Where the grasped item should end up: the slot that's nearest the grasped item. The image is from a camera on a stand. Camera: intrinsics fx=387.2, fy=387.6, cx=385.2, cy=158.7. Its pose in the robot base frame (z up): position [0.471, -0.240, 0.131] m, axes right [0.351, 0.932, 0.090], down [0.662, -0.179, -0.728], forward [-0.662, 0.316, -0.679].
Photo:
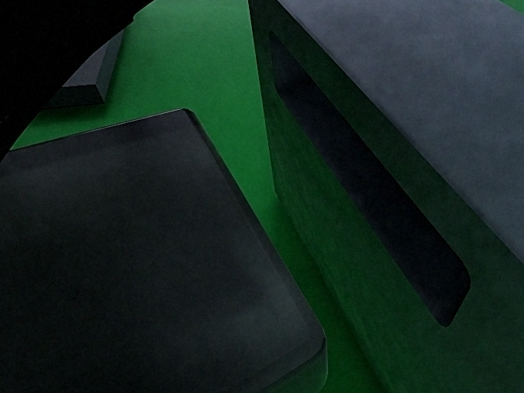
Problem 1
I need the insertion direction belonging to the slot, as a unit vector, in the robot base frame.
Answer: [-0.21, 0.98, 0.00]
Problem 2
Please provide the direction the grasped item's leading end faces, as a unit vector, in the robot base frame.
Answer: [-0.25, 0.97, -0.02]
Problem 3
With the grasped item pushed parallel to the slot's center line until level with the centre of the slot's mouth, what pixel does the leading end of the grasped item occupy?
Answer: (329, 184)
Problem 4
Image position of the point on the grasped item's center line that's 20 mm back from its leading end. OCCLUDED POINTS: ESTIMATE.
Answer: (153, 254)
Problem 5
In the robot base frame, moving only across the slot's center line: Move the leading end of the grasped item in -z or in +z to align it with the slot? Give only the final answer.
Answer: +z
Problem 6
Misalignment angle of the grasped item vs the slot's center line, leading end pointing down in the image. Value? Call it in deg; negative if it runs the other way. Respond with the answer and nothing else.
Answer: -1
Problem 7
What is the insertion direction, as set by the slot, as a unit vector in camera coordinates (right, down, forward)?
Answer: [0.84, -0.31, 0.45]
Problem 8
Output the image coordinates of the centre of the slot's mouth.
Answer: (340, 150)
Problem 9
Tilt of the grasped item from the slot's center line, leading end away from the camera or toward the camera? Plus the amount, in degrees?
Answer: 3 degrees away
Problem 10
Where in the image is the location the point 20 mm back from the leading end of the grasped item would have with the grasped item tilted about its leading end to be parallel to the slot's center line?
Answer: (153, 251)
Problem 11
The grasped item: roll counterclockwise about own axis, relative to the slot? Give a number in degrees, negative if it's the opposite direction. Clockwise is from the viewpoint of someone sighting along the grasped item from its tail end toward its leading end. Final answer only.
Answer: 5
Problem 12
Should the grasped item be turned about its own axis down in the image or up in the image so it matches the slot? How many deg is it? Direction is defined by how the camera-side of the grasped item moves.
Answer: 5 degrees down
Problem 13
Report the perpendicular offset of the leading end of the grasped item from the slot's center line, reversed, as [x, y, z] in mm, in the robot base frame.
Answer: [5.2, 1.1, 15.9]
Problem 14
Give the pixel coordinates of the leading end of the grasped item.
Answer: (249, 215)
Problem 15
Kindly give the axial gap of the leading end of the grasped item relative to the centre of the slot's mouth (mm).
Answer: 20.5
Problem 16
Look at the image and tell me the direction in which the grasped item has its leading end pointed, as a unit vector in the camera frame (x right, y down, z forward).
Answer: [0.81, -0.33, 0.49]
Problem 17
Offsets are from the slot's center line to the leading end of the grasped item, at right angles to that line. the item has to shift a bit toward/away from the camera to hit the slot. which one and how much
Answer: toward, 15.4 mm
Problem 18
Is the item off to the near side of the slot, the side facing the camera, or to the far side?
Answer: far
